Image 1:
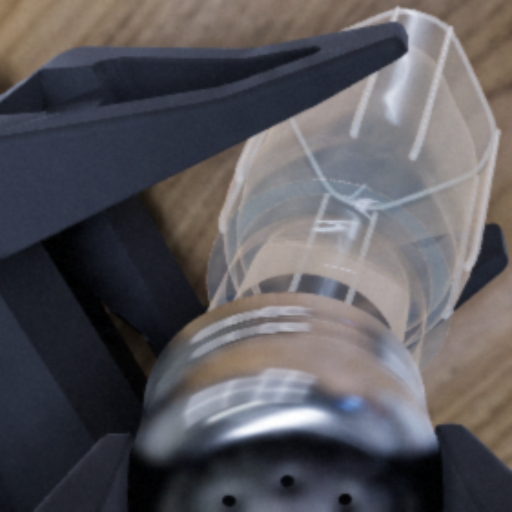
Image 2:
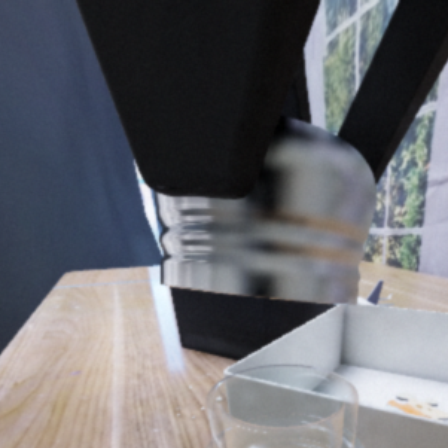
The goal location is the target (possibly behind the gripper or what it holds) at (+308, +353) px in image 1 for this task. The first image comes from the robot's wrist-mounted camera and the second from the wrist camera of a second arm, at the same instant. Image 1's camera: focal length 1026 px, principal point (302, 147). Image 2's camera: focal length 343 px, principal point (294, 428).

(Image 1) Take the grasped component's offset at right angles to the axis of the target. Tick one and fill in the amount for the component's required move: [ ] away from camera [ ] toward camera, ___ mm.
Away from camera, 4 mm
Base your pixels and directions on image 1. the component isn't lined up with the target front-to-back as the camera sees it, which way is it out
forward, toward the camera
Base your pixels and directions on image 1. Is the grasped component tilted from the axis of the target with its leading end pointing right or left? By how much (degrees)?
Left, 12°
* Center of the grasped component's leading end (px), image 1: (285, 412)
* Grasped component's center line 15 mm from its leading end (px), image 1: (286, 502)
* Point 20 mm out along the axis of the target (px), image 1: (276, 447)
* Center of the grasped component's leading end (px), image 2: (262, 294)
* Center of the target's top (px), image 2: (282, 393)
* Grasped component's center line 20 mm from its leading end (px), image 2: (270, 156)
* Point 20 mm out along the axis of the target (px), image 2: (279, 286)
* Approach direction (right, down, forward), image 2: [0.01, 0.84, 0.54]
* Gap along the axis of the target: 18 mm
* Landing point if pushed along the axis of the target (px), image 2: (267, 388)
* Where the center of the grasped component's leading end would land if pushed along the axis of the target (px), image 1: (312, 329)
